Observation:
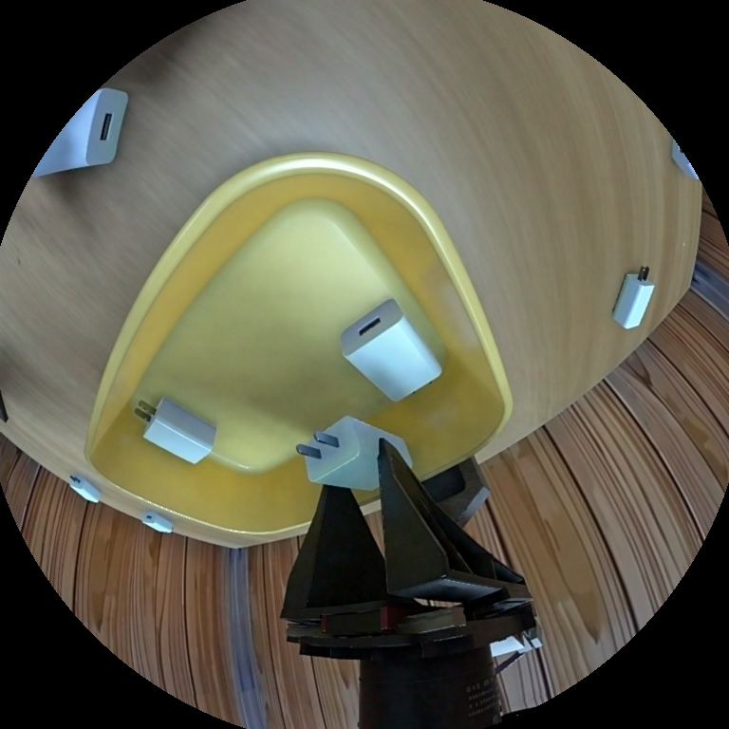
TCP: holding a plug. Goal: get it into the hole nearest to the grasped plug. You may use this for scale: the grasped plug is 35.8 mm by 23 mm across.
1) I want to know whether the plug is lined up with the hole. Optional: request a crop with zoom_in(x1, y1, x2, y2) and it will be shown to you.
zoom_in(260, 300, 560, 600)
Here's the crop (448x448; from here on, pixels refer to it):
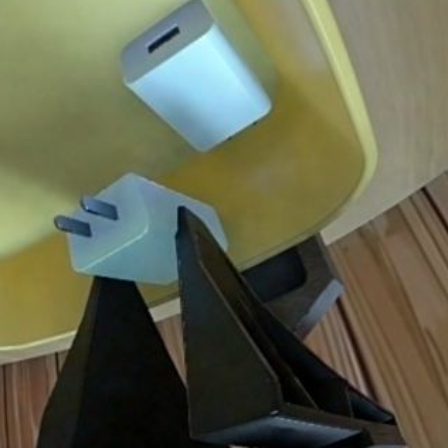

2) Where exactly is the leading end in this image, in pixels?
(186, 246)

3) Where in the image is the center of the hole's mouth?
(261, 274)

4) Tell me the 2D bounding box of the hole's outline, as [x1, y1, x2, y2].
[216, 230, 310, 317]

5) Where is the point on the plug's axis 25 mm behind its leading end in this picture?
(147, 236)

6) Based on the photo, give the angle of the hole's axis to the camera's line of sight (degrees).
24

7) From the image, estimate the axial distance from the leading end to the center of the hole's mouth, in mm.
44.9

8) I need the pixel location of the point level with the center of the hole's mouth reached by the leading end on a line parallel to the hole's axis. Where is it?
(232, 269)

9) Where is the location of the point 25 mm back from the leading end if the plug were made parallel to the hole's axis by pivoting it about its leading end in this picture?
(150, 227)

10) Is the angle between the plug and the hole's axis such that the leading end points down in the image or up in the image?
Up

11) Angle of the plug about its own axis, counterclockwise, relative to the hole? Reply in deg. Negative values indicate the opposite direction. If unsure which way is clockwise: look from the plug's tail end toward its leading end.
2

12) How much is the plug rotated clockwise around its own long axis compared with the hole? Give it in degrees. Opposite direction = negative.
-2

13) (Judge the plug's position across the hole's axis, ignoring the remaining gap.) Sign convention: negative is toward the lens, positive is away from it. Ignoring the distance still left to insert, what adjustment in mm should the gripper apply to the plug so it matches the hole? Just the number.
-15.4

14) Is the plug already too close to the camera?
No
